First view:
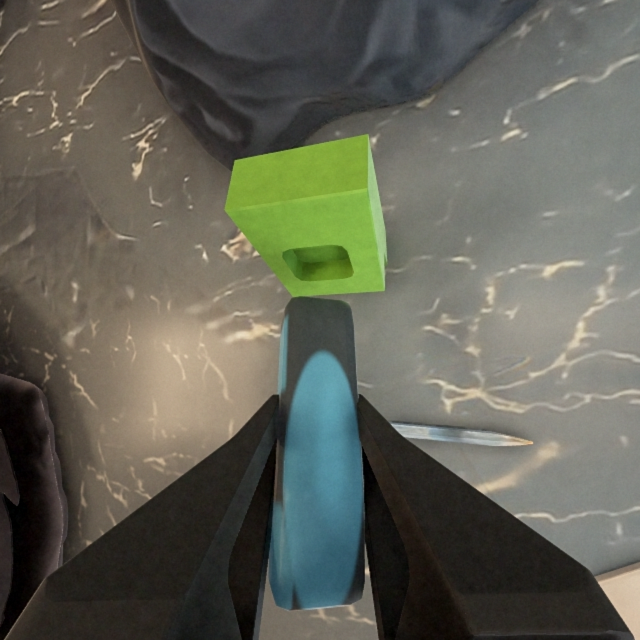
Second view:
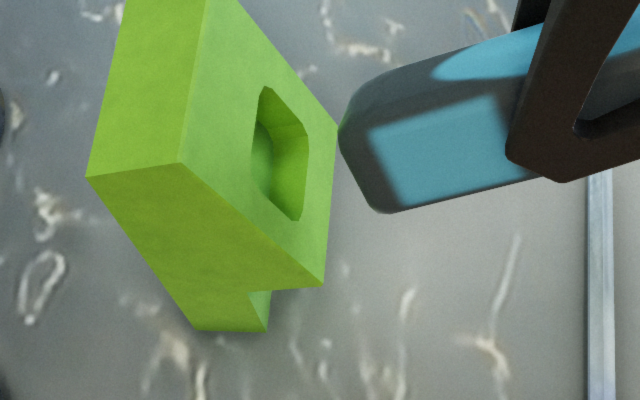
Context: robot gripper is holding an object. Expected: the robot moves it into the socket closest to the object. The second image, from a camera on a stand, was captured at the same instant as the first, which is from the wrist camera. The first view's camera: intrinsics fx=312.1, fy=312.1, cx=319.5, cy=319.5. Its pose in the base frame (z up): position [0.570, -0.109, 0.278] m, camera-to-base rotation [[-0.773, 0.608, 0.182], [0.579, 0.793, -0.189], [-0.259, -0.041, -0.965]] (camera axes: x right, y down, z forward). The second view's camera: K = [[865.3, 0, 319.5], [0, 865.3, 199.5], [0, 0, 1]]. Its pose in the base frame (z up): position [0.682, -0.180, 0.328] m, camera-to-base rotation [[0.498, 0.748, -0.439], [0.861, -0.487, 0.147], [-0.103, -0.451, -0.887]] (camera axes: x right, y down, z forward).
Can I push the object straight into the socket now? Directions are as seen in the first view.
No. Tilt the object's tail end 4° left and 6° away from the camera, pivoting on its leading end. Roll it 27° counterclockwise, as seen from its tail end. Shift the object 2.4 mm toward the camera. Then guide it straight in.
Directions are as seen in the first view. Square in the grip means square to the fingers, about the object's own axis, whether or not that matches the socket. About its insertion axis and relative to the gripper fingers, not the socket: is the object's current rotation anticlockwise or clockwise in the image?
clockwise
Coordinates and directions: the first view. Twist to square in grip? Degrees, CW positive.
-11°
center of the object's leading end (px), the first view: (315, 308)
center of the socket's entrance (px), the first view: (319, 265)
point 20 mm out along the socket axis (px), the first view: (316, 308)
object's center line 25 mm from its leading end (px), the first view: (315, 367)
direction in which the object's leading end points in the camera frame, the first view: [-0.01, -0.89, 0.45]
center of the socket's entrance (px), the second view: (281, 154)
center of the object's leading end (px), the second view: (358, 151)
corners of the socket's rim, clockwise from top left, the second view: (261, 76), (311, 133), (300, 229), (247, 179)
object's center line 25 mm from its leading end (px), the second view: (461, 122)
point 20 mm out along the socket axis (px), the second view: (359, 142)
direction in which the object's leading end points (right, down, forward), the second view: [-0.87, 0.23, 0.43]
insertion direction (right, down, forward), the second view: [-0.90, 0.11, 0.41]
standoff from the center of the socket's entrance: 18.9 mm
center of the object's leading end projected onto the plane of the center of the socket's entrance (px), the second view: (285, 162)
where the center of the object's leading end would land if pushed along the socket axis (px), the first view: (318, 267)
